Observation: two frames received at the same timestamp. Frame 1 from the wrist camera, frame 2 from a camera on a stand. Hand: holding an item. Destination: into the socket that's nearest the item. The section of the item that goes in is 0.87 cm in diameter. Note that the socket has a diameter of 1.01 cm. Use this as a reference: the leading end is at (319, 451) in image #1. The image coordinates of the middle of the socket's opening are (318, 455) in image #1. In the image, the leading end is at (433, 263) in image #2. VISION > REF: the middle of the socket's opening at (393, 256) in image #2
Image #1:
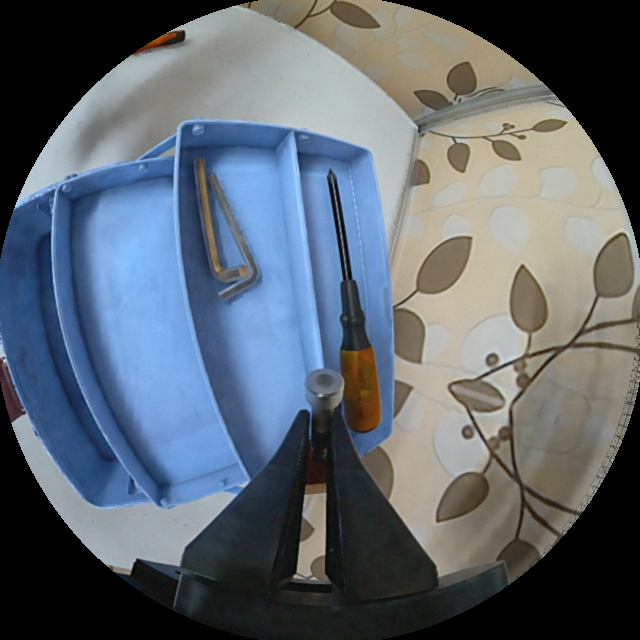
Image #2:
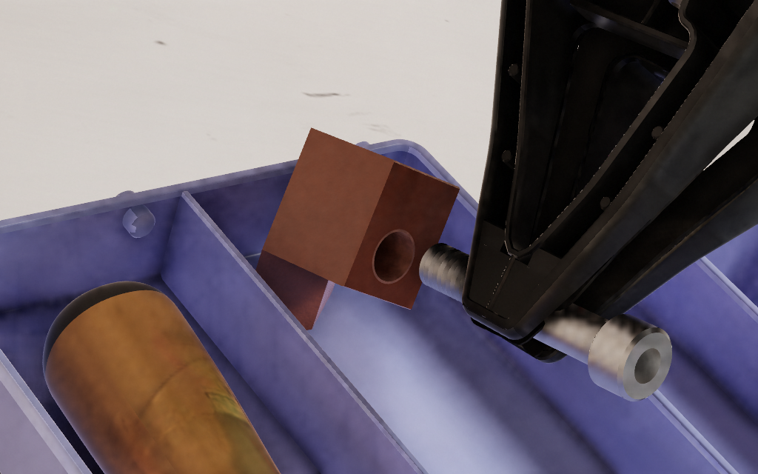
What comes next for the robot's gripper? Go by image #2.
Move the item 2 mm down in the image. Then push it straight in.
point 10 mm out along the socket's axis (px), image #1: (319, 448)
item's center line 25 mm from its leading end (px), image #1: (321, 427)
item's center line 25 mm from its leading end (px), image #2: (524, 307)
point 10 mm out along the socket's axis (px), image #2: (428, 271)
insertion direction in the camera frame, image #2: [-0.66, -0.28, 0.70]
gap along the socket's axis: 10 mm
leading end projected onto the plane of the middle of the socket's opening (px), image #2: (398, 248)
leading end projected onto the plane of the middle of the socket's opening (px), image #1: (318, 458)
